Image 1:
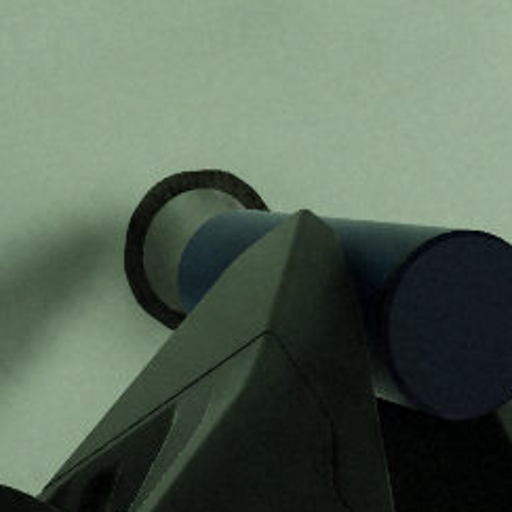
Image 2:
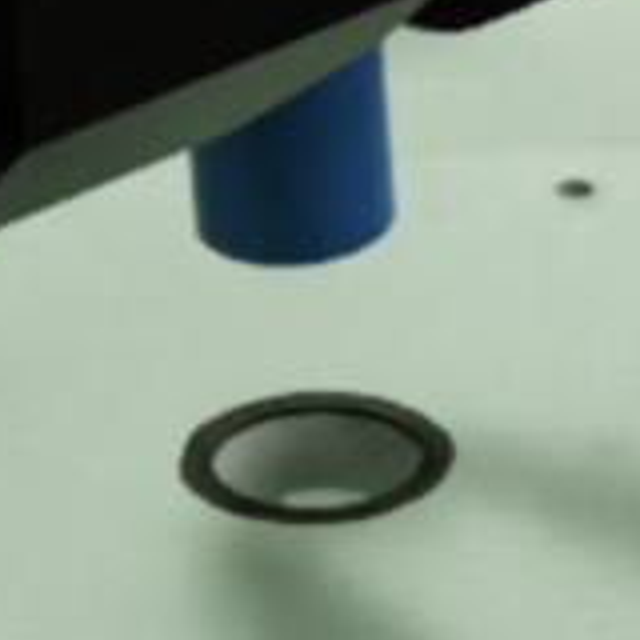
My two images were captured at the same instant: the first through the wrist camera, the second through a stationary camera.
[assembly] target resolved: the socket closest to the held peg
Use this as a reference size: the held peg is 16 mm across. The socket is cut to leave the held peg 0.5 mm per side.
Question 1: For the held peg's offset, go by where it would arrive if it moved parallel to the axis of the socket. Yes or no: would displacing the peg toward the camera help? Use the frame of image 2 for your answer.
No
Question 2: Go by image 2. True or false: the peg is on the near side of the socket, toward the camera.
True
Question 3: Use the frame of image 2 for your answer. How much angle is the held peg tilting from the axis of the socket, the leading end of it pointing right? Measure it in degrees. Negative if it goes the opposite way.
2
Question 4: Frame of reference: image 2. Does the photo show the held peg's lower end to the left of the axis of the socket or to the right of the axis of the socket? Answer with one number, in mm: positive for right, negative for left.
-1.0
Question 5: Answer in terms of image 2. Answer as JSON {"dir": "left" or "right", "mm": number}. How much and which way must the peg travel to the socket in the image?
{"dir": "right", "mm": 1.0}
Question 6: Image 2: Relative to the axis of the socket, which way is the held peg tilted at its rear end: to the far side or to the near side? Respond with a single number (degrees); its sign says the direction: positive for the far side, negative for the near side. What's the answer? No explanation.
1
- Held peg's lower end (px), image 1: (240, 277)
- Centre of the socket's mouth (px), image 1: (203, 252)
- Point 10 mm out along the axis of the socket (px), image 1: (231, 261)
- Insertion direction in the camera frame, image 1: [-0.33, -0.09, 0.94]
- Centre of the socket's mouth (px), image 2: (317, 456)
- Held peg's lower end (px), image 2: (296, 224)
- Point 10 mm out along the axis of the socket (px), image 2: (313, 348)
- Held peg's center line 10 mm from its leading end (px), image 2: (286, 110)
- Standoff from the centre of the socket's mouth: 23.4 mm
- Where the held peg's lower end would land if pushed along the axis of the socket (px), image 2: (305, 482)
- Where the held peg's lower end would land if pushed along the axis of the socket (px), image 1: (172, 254)
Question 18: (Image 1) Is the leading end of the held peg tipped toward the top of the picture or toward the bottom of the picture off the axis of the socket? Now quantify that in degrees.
Down, 3°
